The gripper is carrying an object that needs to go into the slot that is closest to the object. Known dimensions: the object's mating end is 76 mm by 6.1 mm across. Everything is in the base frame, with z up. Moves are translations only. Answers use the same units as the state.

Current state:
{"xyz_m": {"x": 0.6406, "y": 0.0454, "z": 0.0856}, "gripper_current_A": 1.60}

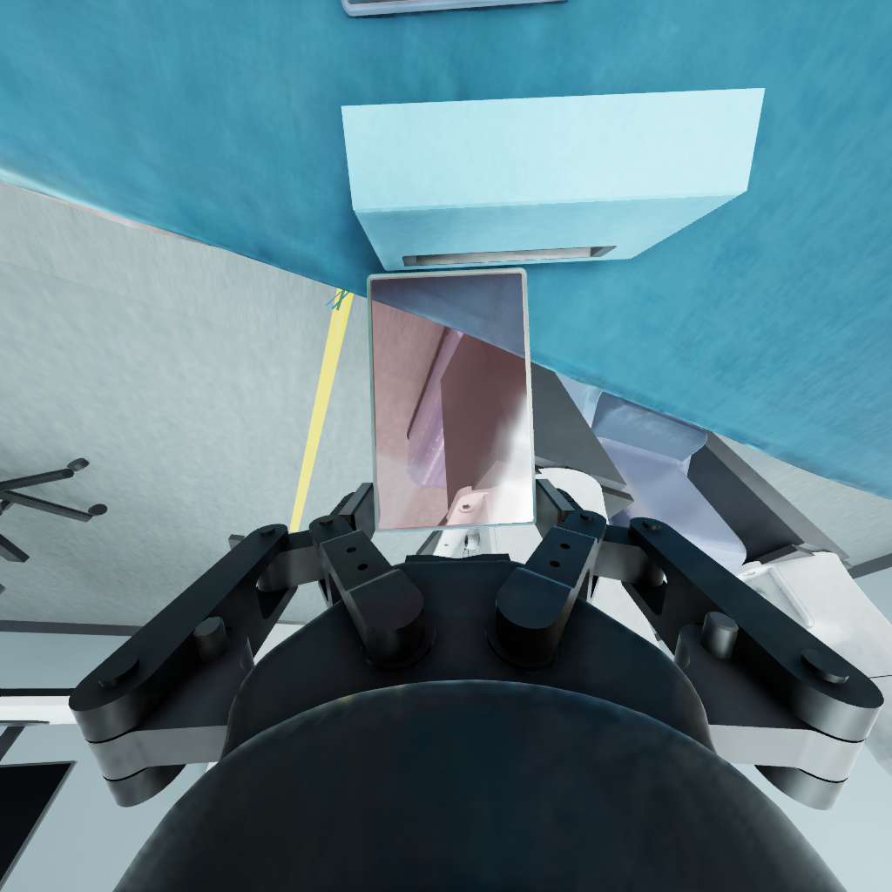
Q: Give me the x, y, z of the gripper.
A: {"x": 0.6406, "y": 0.0454, "z": 0.0856}
